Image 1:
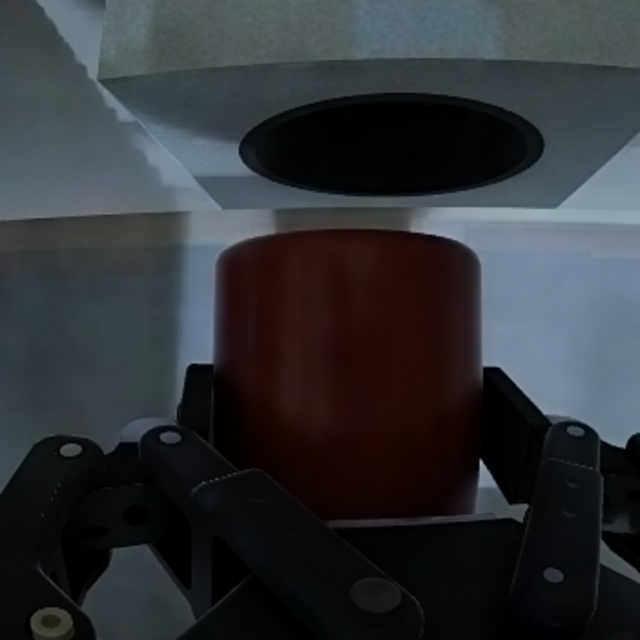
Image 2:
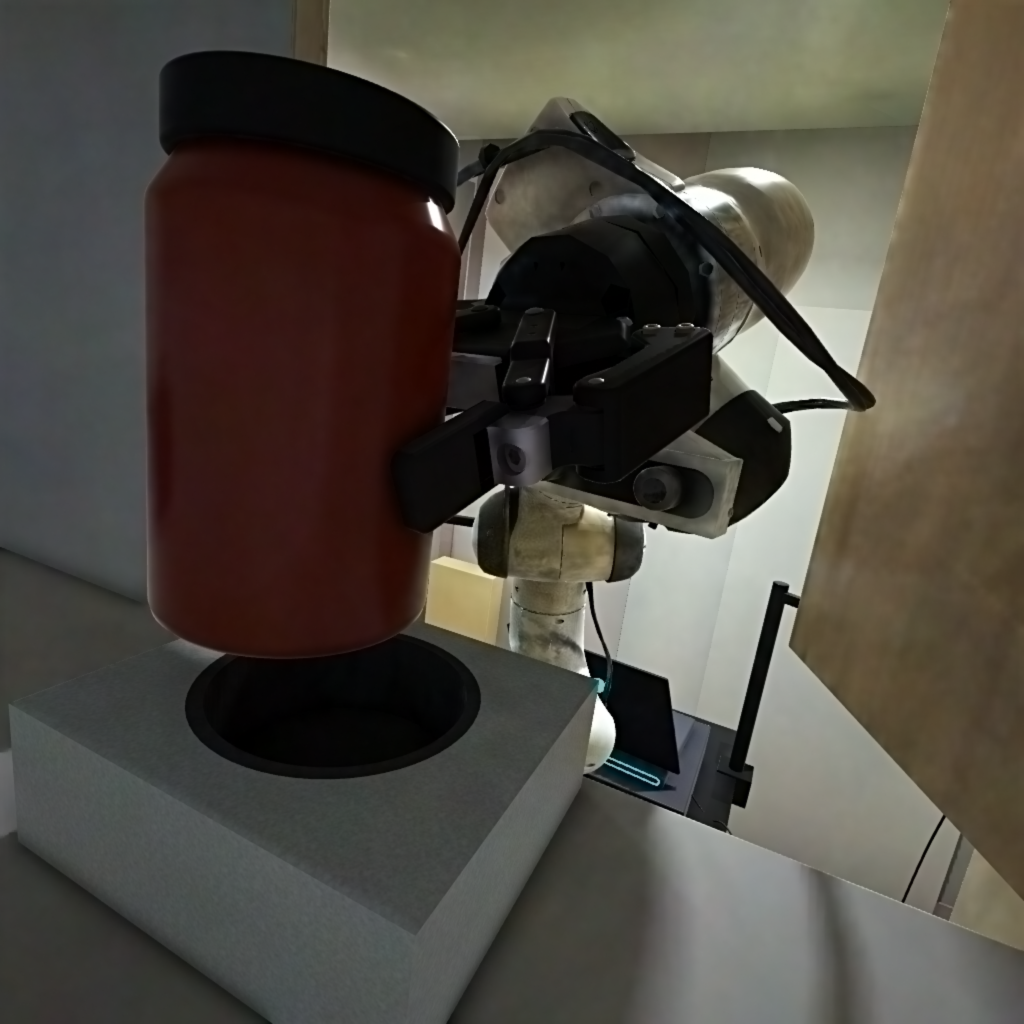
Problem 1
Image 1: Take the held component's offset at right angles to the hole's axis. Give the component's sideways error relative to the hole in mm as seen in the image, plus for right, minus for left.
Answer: -13 mm

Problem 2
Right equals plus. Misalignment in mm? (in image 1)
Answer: -13 mm

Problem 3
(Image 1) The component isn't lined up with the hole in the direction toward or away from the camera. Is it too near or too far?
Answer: Too far

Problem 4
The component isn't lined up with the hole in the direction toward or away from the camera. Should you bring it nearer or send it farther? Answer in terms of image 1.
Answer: Nearer

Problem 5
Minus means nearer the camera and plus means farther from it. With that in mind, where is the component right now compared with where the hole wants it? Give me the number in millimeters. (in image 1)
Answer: +7 mm
